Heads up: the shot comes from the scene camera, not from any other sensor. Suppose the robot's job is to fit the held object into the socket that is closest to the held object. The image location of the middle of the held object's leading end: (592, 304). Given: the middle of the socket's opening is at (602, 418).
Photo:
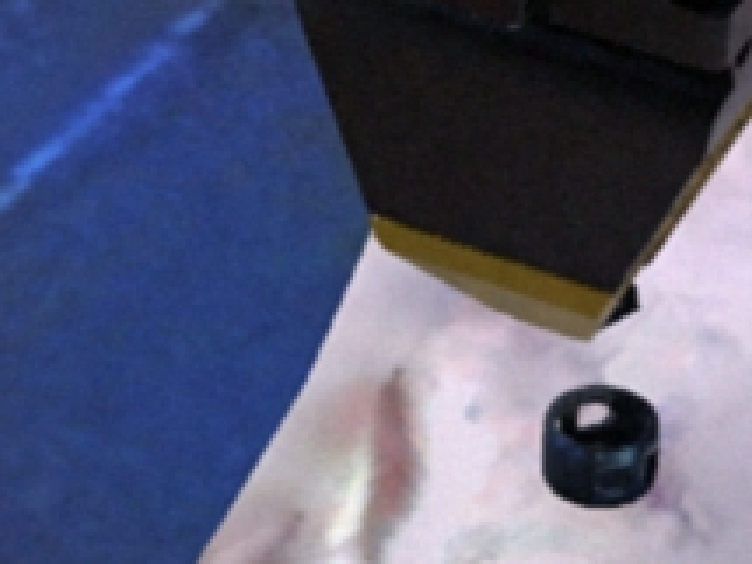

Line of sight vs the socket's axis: 53°
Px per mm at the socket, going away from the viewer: 4.3
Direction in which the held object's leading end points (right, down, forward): [0.19, 0.80, 0.56]
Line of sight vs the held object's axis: 58°
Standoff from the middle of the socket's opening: 14 mm
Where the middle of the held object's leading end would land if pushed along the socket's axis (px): (587, 384)
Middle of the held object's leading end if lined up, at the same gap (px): (607, 337)
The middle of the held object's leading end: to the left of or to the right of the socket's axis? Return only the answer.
Left
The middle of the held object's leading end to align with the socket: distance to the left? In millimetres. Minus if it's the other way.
-2
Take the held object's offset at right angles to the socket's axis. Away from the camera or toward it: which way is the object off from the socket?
away
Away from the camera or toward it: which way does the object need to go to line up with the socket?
toward
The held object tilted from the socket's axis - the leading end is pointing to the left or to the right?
Right
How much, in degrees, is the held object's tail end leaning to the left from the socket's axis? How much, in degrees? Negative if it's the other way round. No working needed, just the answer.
12
